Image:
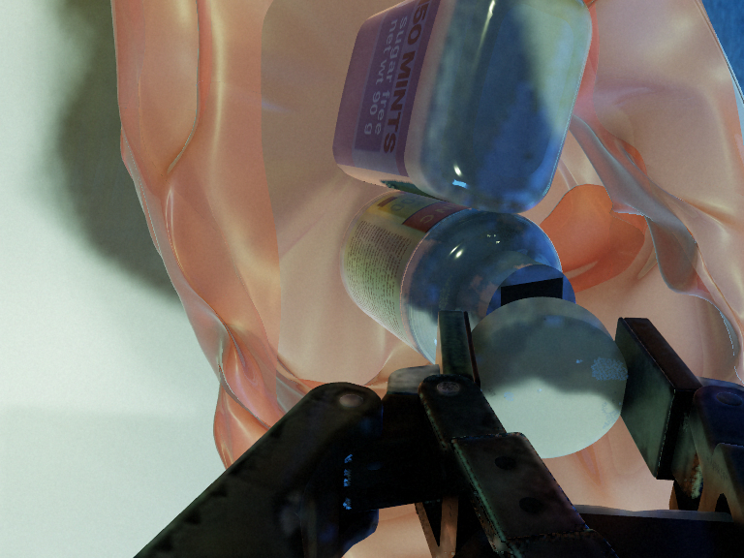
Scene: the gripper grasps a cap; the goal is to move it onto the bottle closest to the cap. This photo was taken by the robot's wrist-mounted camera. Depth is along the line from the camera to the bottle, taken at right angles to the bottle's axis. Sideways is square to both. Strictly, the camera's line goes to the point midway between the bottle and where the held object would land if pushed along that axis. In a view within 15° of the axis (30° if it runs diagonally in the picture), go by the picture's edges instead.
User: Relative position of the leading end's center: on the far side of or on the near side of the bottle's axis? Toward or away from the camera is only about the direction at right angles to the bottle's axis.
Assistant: Near side
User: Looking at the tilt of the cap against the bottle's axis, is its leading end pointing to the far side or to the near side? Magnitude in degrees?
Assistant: 19 deg to the far side
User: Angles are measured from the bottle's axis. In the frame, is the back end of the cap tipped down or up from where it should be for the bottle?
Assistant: down
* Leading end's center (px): (536, 368)
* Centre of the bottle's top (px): (531, 317)
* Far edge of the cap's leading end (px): (596, 407)
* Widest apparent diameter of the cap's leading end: 158 px
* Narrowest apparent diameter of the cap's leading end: 135 px
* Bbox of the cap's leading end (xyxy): [459, 297, 616, 433]
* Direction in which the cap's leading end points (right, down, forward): [0.06, -0.36, 0.93]
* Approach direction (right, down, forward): [-0.37, -0.23, 0.90]
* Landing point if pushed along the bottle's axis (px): (492, 342)
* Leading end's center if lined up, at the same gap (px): (579, 339)
